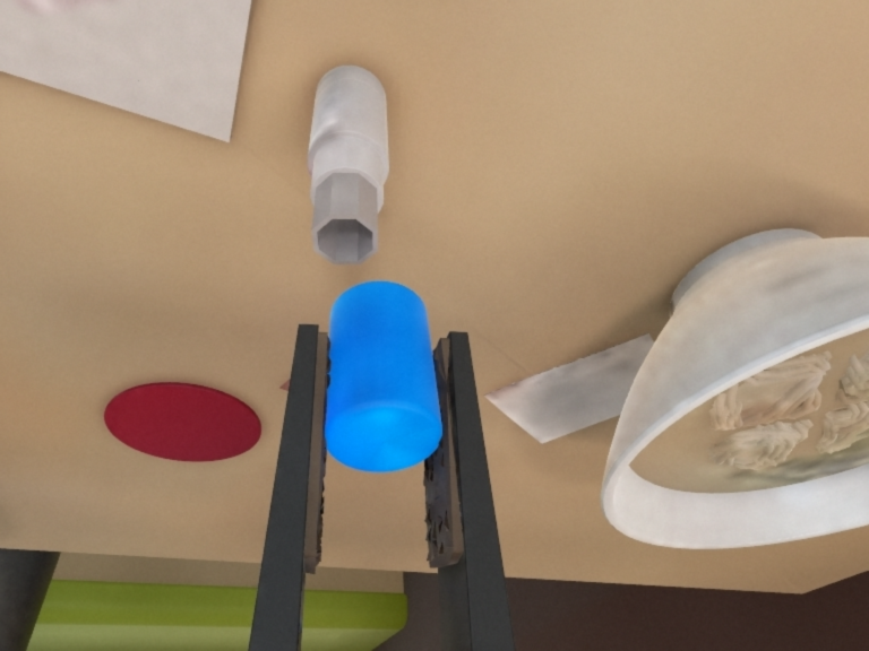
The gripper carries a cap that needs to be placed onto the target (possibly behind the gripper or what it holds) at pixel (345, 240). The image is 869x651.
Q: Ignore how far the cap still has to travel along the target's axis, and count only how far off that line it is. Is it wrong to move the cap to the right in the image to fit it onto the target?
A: Yes
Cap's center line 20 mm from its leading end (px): [381, 378]
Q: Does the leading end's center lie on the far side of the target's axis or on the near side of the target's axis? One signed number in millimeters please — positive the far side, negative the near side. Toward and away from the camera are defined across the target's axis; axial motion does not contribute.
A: 3
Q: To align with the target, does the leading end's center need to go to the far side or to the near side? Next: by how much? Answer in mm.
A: Near side, 3 mm
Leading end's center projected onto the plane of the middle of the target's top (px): [377, 249]
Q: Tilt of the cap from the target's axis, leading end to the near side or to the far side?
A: Far side
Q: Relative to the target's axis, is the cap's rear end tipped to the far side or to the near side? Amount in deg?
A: Near side, 6°
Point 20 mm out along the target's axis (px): [343, 293]
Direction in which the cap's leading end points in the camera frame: [-0.10, -0.68, 0.72]
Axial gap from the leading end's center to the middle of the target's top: 26 mm
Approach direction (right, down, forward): [-0.08, -0.75, 0.65]
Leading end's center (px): [379, 317]
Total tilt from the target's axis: 6°
